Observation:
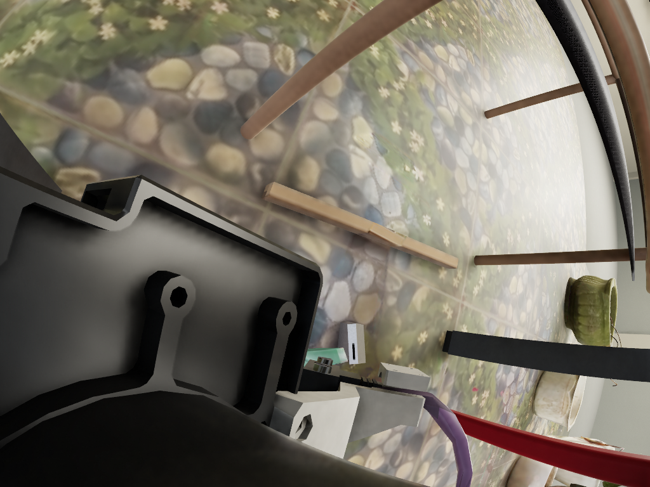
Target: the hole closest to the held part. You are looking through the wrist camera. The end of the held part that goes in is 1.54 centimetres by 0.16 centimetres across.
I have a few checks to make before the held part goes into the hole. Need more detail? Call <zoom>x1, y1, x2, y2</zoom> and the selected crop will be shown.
<zoom>300, 310, 400, 410</zoom>
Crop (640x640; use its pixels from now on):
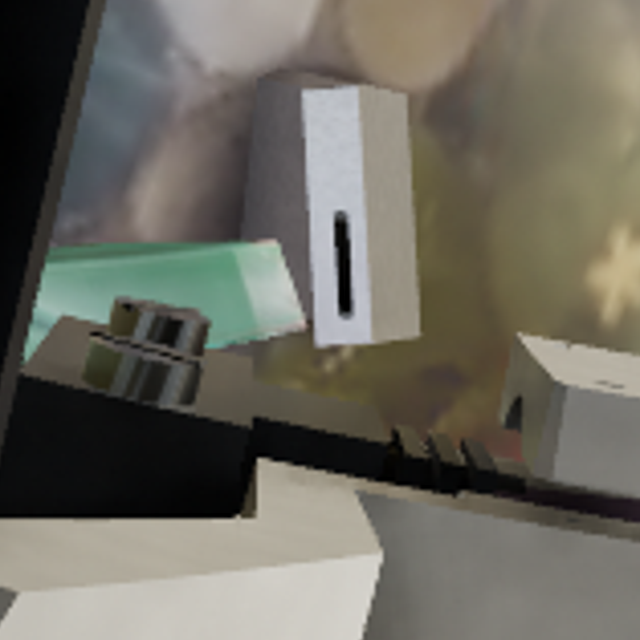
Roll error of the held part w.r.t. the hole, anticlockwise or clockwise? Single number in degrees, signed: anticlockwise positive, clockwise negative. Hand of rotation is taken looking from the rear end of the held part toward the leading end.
16
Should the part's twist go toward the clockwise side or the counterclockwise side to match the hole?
clockwise
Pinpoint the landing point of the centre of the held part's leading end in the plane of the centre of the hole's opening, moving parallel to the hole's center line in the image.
(347, 282)
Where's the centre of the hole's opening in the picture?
(343, 264)
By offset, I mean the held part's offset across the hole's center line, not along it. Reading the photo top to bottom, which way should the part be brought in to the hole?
Toward the top
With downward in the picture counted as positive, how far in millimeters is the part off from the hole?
+3.0 mm
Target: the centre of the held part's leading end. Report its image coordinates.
(288, 285)
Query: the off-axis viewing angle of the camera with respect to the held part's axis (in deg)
24°
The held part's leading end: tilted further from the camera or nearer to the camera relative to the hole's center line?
nearer
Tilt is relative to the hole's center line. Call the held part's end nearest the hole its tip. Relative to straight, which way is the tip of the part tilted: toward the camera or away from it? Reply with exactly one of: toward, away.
toward
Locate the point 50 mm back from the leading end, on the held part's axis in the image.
(140, 297)
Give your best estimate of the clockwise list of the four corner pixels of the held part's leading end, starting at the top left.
(269, 242), (278, 239), (308, 328), (299, 331)
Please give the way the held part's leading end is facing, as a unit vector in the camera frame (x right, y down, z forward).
[0.45, 0.27, 0.85]
